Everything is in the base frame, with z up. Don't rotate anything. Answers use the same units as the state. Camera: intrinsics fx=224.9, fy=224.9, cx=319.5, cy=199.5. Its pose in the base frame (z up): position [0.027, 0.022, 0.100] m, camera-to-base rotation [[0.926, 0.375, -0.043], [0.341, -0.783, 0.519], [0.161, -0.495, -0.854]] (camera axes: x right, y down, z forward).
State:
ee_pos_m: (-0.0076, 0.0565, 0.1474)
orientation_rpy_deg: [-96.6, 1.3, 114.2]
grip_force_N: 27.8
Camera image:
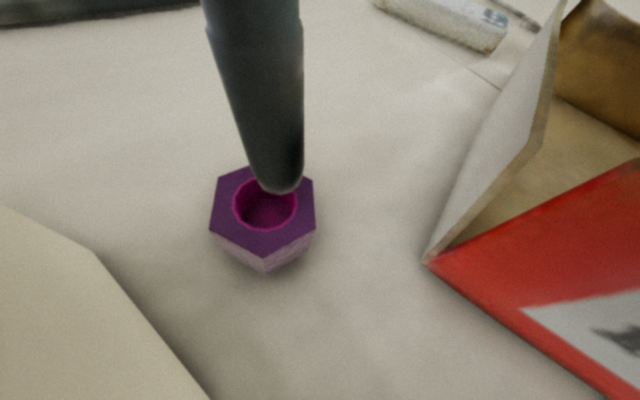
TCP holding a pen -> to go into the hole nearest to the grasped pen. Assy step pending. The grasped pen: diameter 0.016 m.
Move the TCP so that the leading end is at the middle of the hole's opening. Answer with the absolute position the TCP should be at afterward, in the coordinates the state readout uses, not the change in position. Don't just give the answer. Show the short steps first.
Now at (-0.0076, 0.0565, 0.1474)
Move by (-0.0038, -0.0040, -0.0120)
x: -0.0076 - 0.0038 = -0.0114
y: 0.0565 - 0.0040 = 0.0525
z: 0.1474 - 0.0120 = 0.1354
Answer: (-0.0114, 0.0525, 0.1354)

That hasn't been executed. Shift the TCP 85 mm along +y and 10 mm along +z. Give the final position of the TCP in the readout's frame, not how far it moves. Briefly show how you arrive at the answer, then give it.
Now at (-0.0076, 0.0565, 0.1474)
Move by (0.0000, 0.0850, 0.0100)
x: -0.0076 + 0.0000 = -0.0076
y: 0.0565 + 0.0850 = 0.1415
z: 0.1474 + 0.0100 = 0.1574
Answer: (-0.0076, 0.1415, 0.1574)
